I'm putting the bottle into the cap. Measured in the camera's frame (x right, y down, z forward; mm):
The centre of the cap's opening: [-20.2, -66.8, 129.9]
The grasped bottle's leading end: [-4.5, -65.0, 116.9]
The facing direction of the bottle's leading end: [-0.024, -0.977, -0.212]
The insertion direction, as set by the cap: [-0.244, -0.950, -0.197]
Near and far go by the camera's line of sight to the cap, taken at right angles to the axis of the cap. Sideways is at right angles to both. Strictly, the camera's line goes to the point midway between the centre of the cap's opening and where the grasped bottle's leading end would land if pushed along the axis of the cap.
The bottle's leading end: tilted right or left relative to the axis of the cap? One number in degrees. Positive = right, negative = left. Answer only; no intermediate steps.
13
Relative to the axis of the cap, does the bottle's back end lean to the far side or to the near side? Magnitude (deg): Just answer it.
1 degree to the far side
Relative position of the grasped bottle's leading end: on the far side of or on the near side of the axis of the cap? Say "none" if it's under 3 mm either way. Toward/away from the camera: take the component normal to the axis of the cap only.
Near side
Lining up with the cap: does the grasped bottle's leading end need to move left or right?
Left
